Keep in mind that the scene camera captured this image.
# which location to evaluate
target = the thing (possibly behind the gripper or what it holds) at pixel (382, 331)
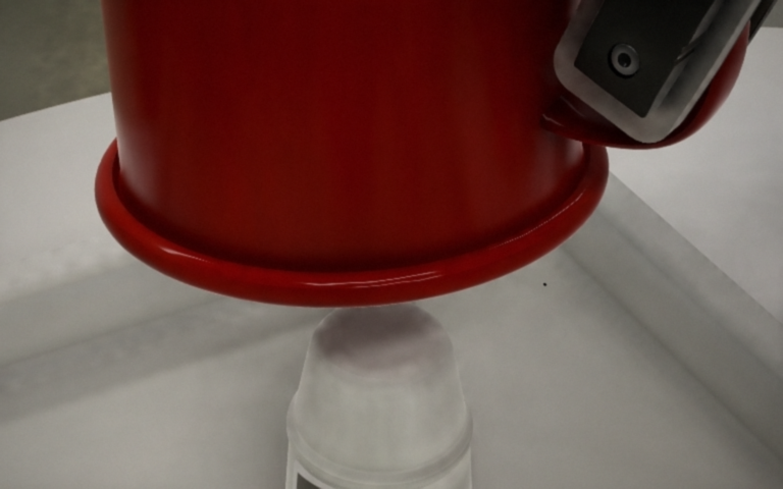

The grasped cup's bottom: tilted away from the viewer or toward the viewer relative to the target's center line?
toward
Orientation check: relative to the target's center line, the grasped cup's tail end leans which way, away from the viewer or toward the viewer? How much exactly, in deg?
away, 6°
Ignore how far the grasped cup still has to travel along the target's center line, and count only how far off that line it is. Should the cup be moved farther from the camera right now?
No
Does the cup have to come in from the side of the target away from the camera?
Yes
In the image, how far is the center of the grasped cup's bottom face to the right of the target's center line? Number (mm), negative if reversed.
-6.1
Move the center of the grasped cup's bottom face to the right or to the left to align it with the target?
right
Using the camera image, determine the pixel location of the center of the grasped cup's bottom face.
(353, 178)
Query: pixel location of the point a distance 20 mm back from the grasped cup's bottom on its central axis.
(347, 77)
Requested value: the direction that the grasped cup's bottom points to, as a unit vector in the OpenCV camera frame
[0.04, 0.86, 0.50]
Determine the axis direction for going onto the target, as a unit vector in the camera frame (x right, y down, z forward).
[-0.03, 0.80, 0.59]
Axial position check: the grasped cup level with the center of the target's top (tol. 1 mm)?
no
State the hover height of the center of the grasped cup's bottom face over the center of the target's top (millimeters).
34.6 mm
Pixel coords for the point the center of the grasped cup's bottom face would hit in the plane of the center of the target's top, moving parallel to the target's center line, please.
(350, 326)
